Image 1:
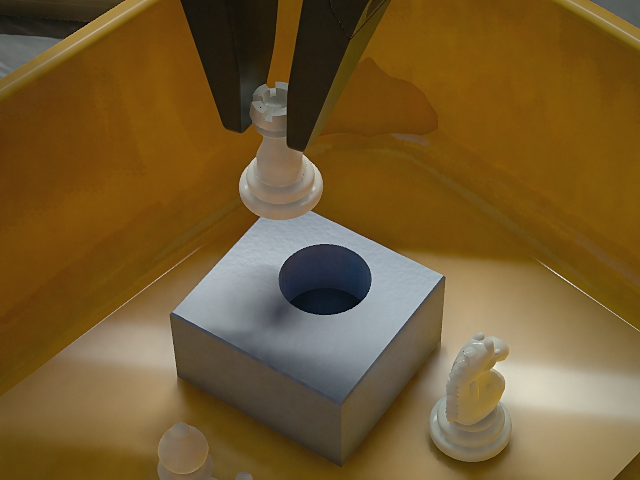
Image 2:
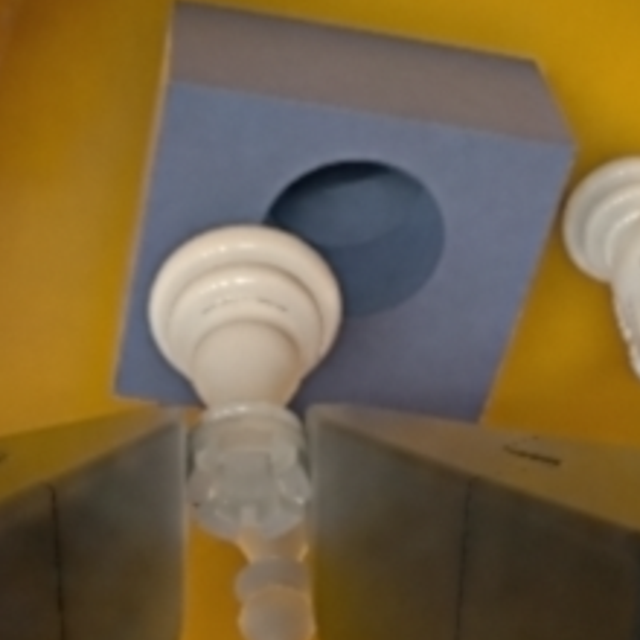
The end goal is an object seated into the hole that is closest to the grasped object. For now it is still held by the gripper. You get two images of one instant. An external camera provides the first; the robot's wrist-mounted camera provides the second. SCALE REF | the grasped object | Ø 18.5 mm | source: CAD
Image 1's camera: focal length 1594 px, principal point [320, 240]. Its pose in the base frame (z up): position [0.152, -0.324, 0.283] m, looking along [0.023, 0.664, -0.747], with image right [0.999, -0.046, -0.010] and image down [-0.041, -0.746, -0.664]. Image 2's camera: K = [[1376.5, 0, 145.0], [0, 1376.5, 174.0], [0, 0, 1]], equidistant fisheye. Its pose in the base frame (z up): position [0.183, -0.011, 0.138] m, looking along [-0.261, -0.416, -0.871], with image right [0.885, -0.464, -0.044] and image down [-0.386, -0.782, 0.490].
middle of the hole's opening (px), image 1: [325, 278]
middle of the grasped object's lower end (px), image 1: [281, 191]
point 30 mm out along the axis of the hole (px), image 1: [323, 187]
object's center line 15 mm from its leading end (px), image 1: [278, 143]
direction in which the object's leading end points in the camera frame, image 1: [0.02, 0.66, 0.75]
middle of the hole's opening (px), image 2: [352, 241]
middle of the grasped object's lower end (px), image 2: [244, 301]
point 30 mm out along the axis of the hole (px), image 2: [378, 410]
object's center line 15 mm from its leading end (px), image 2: [246, 396]
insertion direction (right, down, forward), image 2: [0.04, -0.49, 0.87]
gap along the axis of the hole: 19 mm
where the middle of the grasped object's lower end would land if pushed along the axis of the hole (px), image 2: [241, 204]
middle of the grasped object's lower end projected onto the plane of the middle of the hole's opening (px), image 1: [283, 247]
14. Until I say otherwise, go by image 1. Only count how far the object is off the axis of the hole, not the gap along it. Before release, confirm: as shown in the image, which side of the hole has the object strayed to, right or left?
Left
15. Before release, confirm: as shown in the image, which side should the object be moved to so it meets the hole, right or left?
Right
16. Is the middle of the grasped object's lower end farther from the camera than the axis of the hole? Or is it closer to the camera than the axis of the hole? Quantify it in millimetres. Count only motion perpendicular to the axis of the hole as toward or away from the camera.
10 mm farther
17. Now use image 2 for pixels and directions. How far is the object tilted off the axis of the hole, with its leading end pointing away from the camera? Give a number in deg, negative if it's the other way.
0
